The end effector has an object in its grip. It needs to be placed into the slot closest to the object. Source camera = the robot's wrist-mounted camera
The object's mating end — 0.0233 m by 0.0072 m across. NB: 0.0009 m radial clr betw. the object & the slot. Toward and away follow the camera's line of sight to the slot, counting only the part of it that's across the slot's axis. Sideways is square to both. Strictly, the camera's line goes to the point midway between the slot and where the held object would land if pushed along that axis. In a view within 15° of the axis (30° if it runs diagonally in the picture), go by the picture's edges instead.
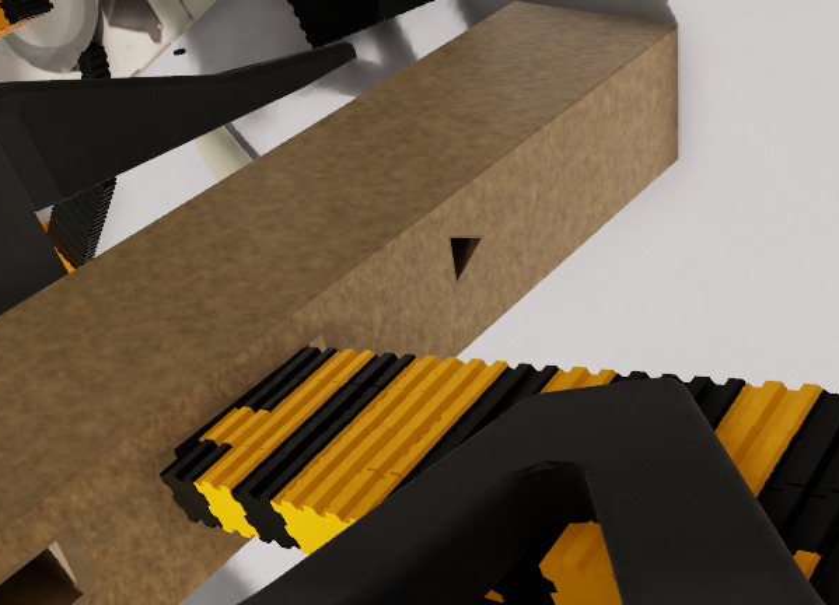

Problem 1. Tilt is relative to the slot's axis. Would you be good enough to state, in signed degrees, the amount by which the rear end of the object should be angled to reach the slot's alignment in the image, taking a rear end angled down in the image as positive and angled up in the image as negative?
+11°
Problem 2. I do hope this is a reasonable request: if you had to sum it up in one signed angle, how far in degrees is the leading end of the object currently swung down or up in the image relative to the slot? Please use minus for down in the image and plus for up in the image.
-11°
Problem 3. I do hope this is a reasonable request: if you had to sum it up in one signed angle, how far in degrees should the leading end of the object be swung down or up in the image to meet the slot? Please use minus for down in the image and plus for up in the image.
+11°
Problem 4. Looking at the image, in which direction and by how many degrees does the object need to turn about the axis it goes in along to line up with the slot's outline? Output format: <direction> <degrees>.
clockwise 2
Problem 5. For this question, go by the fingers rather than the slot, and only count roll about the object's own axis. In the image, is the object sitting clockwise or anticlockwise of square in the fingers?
anticlockwise
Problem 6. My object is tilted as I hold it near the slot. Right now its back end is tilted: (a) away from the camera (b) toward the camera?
b
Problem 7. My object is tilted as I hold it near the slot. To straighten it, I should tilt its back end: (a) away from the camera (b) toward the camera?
a
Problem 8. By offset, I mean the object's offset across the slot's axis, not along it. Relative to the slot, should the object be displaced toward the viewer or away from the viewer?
Away from the viewer
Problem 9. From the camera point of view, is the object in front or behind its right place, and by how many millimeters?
In front, 8.6 mm
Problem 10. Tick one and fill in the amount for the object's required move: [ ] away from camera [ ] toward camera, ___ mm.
Away from camera, 8.6 mm
